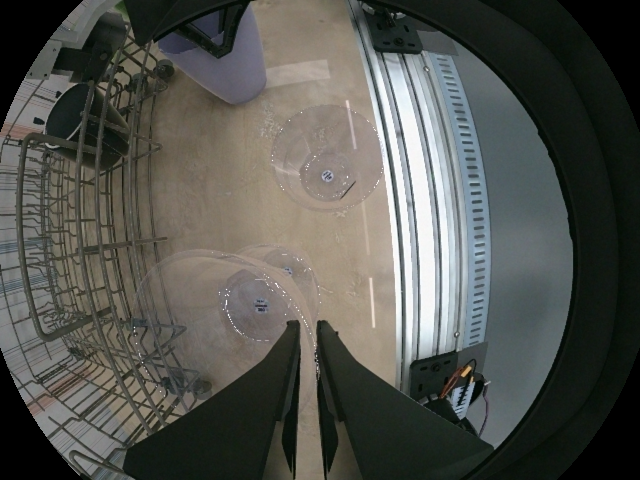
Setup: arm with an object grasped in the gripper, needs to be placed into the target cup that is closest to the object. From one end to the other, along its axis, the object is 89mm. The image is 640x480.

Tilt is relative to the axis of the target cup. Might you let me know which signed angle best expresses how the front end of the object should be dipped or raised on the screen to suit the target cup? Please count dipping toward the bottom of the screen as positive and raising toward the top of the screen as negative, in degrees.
-7°

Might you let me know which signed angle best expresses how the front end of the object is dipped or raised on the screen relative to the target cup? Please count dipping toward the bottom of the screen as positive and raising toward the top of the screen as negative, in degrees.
+7°

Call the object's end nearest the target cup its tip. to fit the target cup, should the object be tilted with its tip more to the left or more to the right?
right

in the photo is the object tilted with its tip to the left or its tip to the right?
left

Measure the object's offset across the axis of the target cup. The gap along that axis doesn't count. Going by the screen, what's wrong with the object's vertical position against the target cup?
It's low

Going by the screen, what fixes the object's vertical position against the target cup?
Bring it higher

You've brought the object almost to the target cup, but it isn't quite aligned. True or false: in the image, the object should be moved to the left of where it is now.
False

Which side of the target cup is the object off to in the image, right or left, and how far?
Left, 1.6 mm
